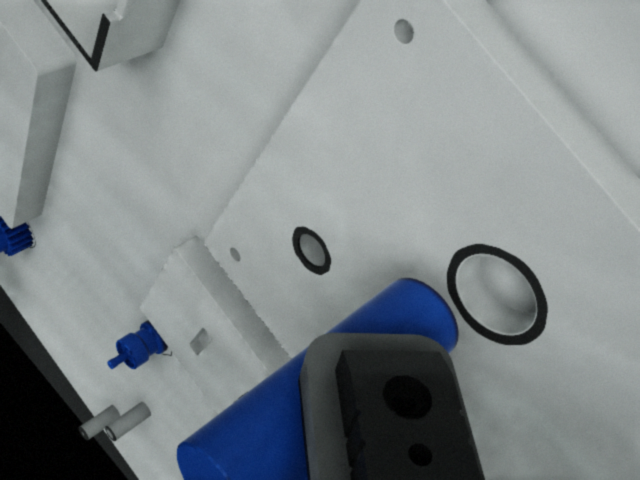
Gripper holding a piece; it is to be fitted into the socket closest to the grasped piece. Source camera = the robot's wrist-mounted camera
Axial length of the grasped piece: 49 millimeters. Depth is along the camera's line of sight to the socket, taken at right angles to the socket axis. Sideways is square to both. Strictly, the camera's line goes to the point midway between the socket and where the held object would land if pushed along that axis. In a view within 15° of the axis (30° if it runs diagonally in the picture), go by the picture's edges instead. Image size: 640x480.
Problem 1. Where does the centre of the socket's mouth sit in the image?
[494, 295]
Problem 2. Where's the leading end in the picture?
[422, 315]
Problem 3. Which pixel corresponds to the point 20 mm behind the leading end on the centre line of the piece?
[348, 377]
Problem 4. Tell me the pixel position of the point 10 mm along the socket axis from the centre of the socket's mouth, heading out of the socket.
[464, 322]
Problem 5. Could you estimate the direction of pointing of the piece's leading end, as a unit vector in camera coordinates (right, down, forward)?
[0.68, -0.44, 0.59]
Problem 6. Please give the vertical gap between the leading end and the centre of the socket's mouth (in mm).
15.0
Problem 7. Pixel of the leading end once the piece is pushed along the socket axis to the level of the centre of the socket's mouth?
[469, 276]
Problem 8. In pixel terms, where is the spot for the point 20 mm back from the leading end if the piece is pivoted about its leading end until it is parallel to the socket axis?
[349, 377]
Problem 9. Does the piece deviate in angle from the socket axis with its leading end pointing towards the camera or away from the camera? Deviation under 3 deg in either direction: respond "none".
none
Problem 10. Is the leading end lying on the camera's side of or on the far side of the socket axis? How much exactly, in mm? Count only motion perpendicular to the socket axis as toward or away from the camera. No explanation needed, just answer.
1.6 mm to the far side
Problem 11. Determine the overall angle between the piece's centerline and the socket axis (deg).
0.3
